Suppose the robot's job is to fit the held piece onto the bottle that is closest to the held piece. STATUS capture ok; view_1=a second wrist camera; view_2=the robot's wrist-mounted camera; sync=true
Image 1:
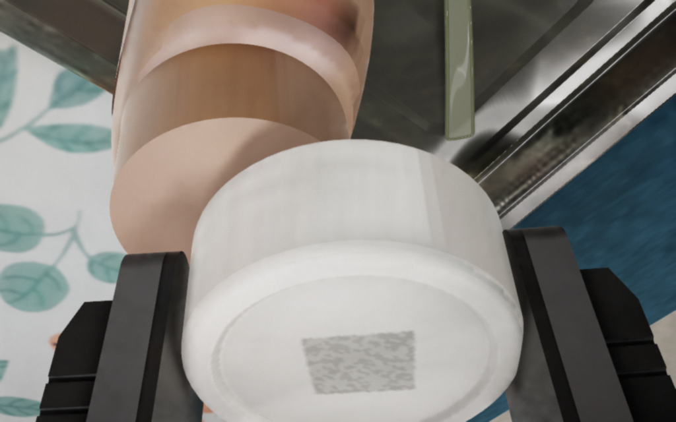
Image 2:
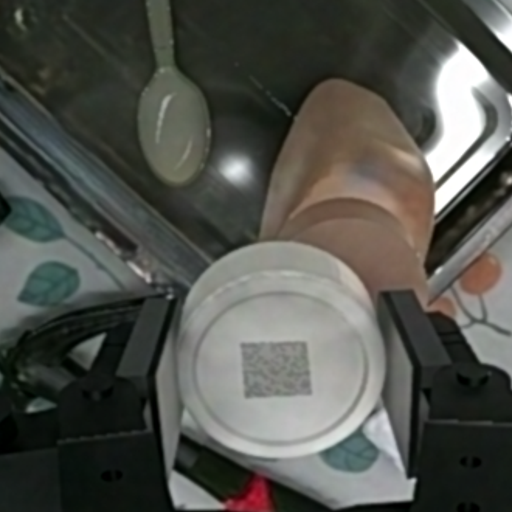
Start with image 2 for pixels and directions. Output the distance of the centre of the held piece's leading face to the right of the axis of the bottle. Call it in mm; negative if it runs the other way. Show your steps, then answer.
Leading end at x=278, y=333, bottle at x=347, y=296
Gap along the axis ≈ 12.9 mm
Pushed straight on, it lands at x=280, y=310
Its miss has a component of 67.4 px left
Scale that way ≈ 4.45 px/mm
Offset = 67.4 / 4.45 = 15.1 mm
Answer: -15.1
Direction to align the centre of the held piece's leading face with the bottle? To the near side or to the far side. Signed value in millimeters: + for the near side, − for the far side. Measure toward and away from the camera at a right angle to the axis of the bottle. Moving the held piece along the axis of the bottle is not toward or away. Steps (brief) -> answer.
Image 2: leading end at x=278, y=333, bottle at x=347, y=296
Image 1: leading end at x=347, y=257, bottle at x=237, y=217
Let g be the gap along the axis, d the offset away from image 2's camera, and s the offset to the right in image 2
s ≈ -15.2 mm
In image 2 it looks 6.0 mm out along the axis: 0.38 g + 0.92 d + 0.11 s = 6.0
In image 1 it looks 5.5 mm out along the axis: 0.7 g - 0.71 d + 0.09 s = 5.5
Solving: g = 12.9 mm, d = 3.0 mm
Answer: 3.0
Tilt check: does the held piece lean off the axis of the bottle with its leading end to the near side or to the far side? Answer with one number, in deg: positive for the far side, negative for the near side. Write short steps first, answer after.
Leading end at x=278, y=333
10 mm back along its center line: x=279, y=354
If it were straight, that would be at x=276, y=354
The difference has a component of 0.1 px to the far side
At about 4.48 px/mm, that's 0.1 / 4.48 = 0.0 mm
Its back end leans asin(0.0 / 10) = 0° that way
Answer: 0
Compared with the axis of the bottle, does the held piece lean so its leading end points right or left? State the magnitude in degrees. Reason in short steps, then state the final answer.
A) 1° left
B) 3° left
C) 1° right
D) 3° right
Leading end at x=278, y=333
10 mm back along its center line: x=279, y=354
If it were straight, that would be at x=276, y=354
The difference has a component of 3.1 px right
At about 5.04 px/mm, that's 3.1 / 5.04 = 0.6 mm
Its back end leans asin(0.6 / 10) = 3° that way, so its leading end points left
Answer: B
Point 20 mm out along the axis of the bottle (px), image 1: x=238, y=325
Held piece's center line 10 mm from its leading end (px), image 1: x=351, y=316
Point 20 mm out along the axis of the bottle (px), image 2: x=352, y=334
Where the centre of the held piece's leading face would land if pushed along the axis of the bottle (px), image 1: x=338, y=192
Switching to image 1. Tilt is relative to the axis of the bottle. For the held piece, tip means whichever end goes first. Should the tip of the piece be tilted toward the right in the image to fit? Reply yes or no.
no
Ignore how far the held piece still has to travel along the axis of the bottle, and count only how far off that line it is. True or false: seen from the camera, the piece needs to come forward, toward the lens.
False
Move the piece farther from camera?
Yes
